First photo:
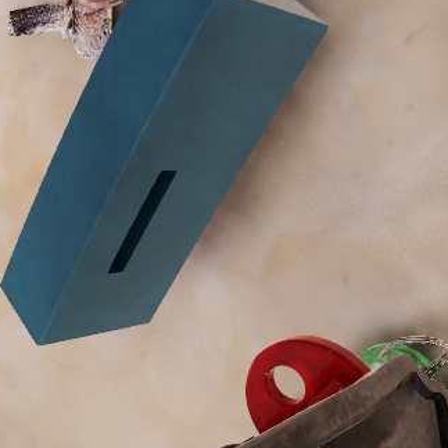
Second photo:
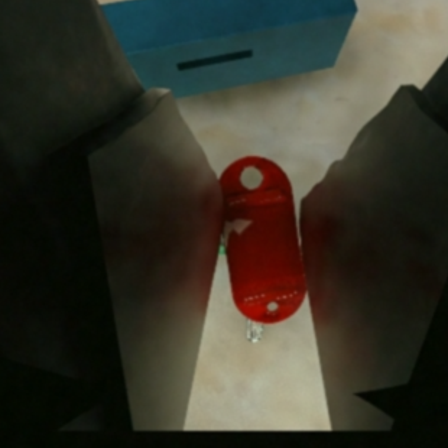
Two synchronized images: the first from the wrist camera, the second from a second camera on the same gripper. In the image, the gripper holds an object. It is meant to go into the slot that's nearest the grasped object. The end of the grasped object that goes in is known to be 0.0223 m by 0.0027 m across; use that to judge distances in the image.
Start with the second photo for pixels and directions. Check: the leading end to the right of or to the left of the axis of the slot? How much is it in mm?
Right, 2.4 mm

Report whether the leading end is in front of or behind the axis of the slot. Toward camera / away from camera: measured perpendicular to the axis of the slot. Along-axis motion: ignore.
In front

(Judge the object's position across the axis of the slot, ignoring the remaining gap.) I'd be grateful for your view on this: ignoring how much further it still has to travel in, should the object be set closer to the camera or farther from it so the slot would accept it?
farther

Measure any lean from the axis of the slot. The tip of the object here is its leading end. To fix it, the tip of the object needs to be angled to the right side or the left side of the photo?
It needs to be angled to the left side.

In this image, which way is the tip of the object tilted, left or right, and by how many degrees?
Right, 5 degrees

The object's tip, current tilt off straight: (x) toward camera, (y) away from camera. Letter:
x
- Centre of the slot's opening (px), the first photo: (140, 224)
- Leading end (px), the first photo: (259, 353)
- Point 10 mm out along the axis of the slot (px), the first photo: (172, 262)
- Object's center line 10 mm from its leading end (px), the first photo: (306, 399)
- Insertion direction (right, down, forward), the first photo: [-0.66, -0.64, 0.39]
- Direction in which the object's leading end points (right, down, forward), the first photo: [-0.71, -0.68, 0.19]
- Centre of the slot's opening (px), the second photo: (215, 60)
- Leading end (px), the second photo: (247, 156)
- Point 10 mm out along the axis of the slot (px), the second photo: (222, 89)
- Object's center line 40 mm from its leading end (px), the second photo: (269, 291)
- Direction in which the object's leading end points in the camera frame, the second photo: [-0.16, -0.99, -0.02]
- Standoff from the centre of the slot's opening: 32.8 mm
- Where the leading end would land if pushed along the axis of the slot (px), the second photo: (222, 56)
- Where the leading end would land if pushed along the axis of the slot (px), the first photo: (141, 213)
